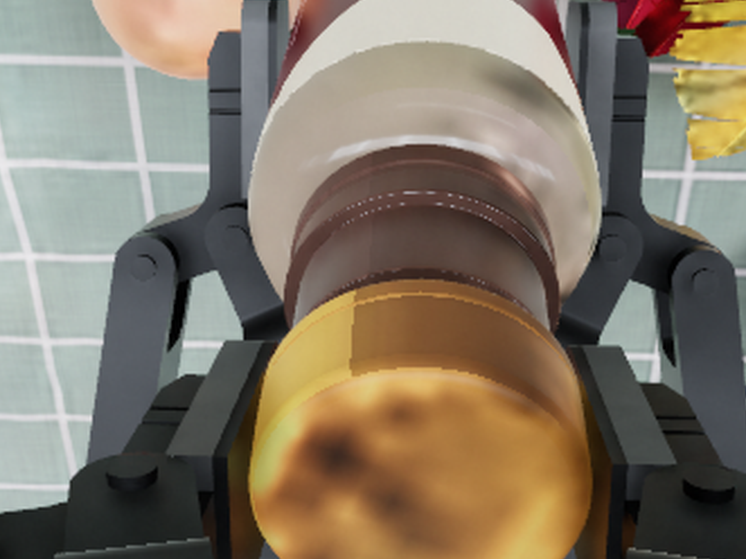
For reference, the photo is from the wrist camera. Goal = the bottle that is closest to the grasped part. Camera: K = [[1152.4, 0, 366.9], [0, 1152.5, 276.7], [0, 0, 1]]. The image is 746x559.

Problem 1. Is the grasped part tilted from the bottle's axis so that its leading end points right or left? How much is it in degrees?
0.0 degrees
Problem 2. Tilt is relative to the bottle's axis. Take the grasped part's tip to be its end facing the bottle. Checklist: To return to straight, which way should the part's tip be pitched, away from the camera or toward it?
The tip should be pitched 2.4° toward the camera.
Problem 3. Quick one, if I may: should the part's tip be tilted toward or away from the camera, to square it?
Toward
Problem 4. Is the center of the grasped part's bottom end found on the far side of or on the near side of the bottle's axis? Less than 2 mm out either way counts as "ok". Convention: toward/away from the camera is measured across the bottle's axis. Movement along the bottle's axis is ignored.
ok
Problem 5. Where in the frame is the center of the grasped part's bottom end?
(419, 412)
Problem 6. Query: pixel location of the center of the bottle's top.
(419, 378)
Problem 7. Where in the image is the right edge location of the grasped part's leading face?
(580, 414)
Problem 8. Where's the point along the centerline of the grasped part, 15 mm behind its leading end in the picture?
(419, 495)
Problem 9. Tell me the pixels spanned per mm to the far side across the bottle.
6.0
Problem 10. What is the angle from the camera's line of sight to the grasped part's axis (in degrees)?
38.8 degrees
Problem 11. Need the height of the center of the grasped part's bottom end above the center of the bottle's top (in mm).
6 mm
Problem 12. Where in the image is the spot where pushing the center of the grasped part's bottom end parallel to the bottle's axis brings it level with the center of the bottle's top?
(420, 381)
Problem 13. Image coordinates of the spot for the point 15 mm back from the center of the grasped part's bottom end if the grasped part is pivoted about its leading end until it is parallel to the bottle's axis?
(419, 499)
